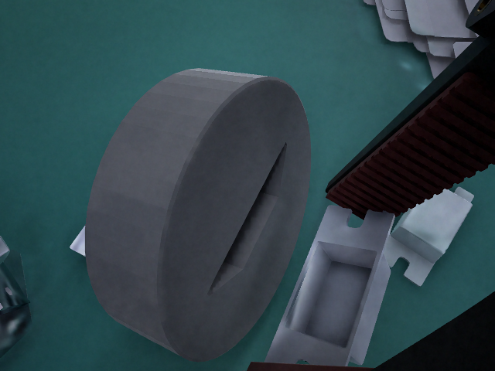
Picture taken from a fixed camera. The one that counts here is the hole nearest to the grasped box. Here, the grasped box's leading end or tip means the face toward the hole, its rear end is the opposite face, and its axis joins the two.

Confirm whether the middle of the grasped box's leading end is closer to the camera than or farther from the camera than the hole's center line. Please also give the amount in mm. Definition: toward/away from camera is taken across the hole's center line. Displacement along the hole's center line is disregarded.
farther, 9 mm

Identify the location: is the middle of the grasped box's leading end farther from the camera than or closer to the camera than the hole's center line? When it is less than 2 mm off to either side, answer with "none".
farther

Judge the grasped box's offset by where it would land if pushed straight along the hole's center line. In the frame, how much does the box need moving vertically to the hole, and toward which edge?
17 mm, toward the top edge

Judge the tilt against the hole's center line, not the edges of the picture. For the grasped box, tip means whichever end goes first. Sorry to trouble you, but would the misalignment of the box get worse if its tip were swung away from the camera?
Yes
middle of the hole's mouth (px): (255, 221)
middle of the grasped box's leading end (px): (304, 288)
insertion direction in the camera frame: [-0.86, -0.23, 0.46]
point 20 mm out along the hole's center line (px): (307, 237)
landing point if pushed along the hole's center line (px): (251, 268)
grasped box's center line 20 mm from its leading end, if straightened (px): (361, 310)
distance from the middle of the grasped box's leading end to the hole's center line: 19 mm
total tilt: 12 degrees
